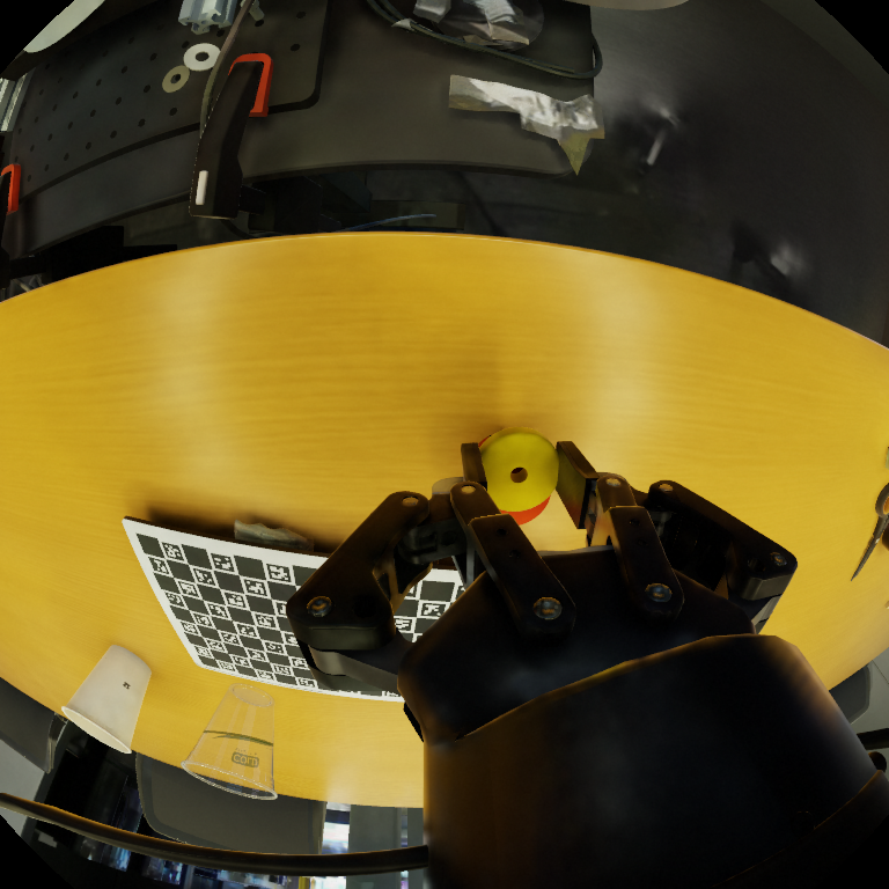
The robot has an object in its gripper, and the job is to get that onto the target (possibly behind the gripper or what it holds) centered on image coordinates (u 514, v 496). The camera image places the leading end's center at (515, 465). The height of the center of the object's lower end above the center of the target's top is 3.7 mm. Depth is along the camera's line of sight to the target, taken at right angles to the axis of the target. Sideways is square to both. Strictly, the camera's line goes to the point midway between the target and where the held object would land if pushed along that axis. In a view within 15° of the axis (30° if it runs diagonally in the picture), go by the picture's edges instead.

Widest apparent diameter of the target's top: 78 px
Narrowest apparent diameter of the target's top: 64 px
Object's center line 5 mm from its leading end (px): (517, 470)
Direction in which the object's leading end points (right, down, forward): [-0.02, -0.39, 0.92]
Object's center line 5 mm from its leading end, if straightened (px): (517, 471)
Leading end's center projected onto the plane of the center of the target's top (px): (513, 461)

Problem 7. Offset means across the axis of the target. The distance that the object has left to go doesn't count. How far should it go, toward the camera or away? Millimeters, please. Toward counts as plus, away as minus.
-18.1 mm

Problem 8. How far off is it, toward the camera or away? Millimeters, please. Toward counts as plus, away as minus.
+18.1 mm

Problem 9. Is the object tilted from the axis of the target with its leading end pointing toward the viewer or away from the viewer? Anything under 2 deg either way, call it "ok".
Away
